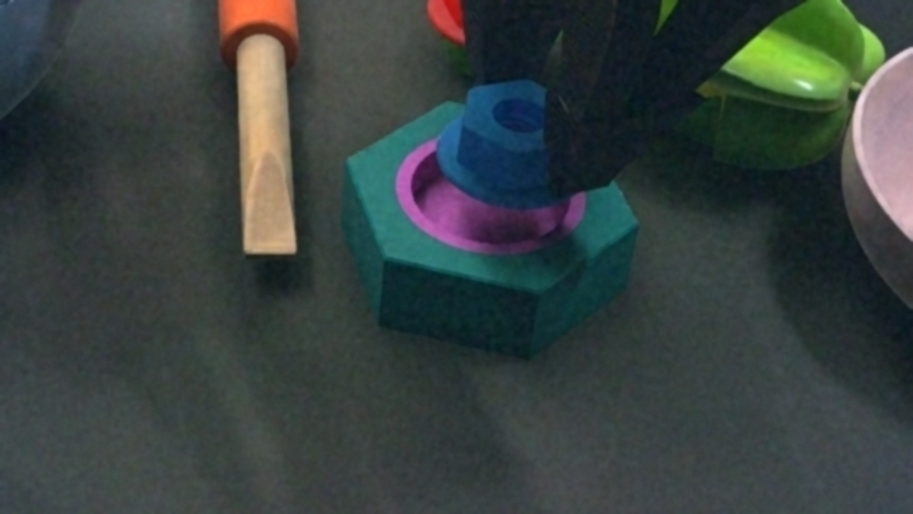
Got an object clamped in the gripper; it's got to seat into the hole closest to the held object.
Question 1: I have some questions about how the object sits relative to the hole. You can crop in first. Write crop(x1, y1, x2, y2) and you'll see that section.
crop(340, 0, 720, 380)
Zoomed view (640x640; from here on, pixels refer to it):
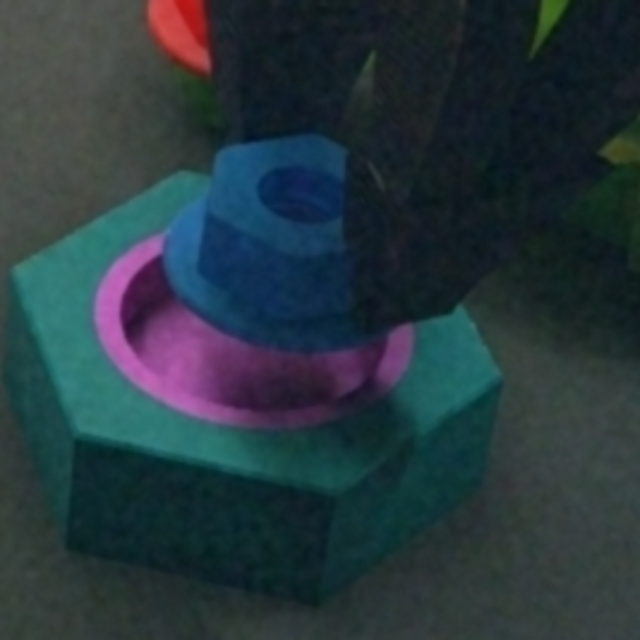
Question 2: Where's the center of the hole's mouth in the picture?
(254, 320)
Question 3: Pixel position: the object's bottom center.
(291, 272)
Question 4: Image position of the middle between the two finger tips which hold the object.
(312, 251)
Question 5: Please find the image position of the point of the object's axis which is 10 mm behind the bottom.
(301, 211)
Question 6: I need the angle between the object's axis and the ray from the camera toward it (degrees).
52°
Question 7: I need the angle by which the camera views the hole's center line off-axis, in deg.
50°
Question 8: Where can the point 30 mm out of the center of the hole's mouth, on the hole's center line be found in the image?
(278, 138)
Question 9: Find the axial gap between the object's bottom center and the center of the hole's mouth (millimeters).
7.1 mm
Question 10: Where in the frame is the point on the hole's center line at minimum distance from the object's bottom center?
(260, 278)
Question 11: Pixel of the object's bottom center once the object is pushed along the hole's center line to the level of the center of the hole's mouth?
(285, 313)
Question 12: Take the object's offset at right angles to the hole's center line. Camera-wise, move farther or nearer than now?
Nearer
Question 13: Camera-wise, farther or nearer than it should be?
Farther
